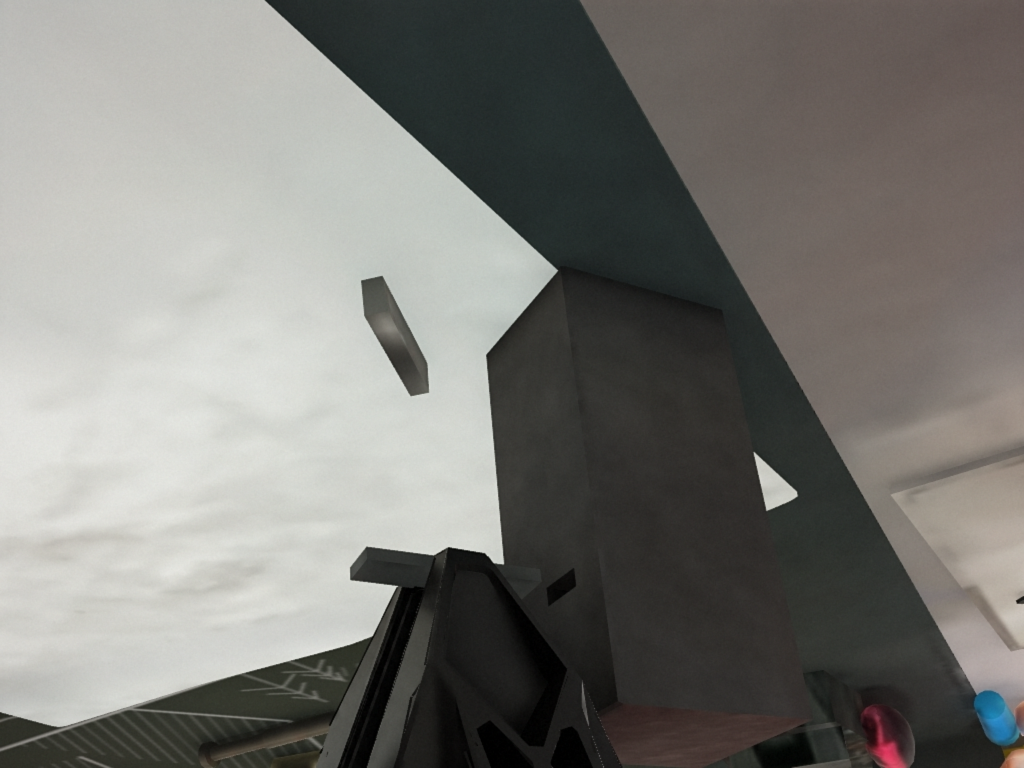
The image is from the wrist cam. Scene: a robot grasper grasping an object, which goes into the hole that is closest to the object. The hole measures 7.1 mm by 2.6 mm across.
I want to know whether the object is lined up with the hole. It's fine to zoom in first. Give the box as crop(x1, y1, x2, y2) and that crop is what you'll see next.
crop(240, 408, 600, 768)
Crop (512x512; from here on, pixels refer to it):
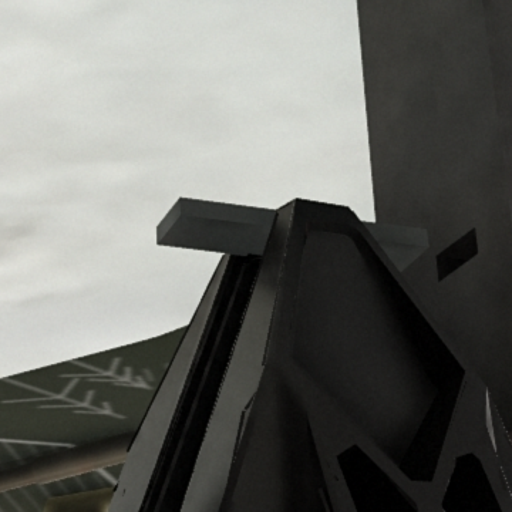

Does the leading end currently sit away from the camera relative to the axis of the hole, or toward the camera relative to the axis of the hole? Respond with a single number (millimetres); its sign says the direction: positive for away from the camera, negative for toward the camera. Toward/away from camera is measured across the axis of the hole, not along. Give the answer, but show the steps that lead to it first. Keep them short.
Leading end at (413, 252), hole at (456, 254)
Gap along the axis ≈ 5.7 mm
Pushed straight in, it lands at (468, 259)
Its miss has a component of 12.9 px toward the camera
Scale that way ≈ 5.67 px/mm
Offset = 12.9 / 5.67 = 2.3 mm
=> -2.3

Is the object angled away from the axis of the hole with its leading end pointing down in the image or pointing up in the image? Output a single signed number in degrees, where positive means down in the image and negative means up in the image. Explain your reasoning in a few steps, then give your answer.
Leading end at (413, 252)
20 mm back along its center line: (204, 227)
If it were straight, that would be at (203, 224)
The difference has a component of 2.3 px down in the image
At about 12.29 px/mm, that's 2.3 / 12.29 = 0.2 mm
Its back end leans asin(0.2 / 20) = 1° that way, so its leading end points up in the image
=> -1

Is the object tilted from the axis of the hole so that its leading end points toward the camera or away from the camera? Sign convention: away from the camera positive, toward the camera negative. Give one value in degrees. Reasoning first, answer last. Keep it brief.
Leading end at (413, 252)
20 mm back along its center line: (204, 227)
If it were straight, that would be at (203, 224)
The difference has a component of 1.2 px toward the camera
At about 4.49 px/mm, that's 1.2 / 4.49 = 0.3 mm
Its back end leans asin(0.3 / 20) = 1° that way, so its leading end points away from the camera
=> 1

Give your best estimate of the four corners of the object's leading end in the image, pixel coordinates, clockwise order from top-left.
(395, 257), (429, 229), (432, 247), (398, 274)

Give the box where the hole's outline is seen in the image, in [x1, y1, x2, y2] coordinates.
[435, 226, 478, 282]

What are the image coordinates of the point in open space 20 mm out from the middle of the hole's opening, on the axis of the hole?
(256, 228)

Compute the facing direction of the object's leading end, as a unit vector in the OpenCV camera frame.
[0.87, 0.18, 0.46]

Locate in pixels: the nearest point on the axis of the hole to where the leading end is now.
(401, 247)

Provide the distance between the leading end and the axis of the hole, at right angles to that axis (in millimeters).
2.3
